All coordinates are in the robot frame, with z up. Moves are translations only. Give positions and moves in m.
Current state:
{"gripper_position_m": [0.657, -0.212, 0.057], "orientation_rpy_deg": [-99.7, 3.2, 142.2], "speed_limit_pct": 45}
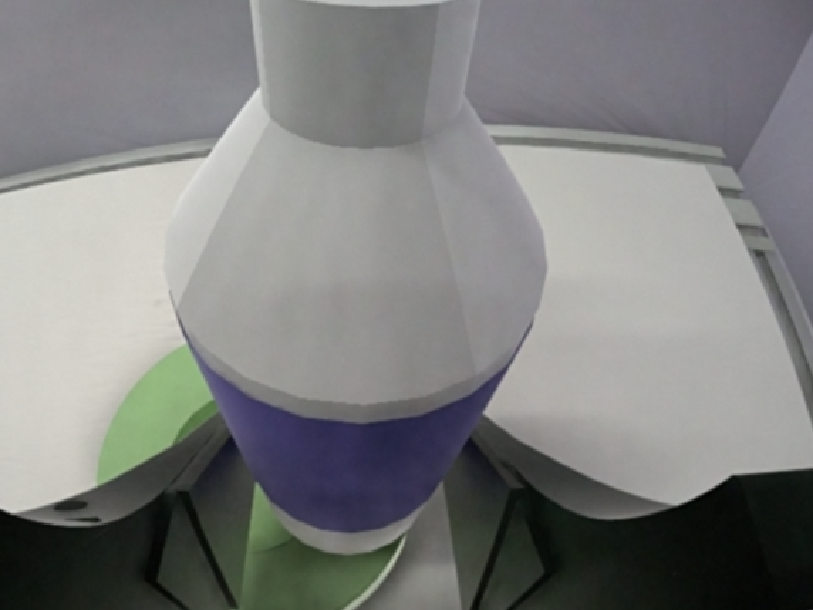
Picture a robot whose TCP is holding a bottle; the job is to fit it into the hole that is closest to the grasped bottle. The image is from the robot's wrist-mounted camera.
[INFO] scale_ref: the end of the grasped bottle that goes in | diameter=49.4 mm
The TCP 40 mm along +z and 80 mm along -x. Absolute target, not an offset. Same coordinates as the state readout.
[0.577, -0.212, 0.097]
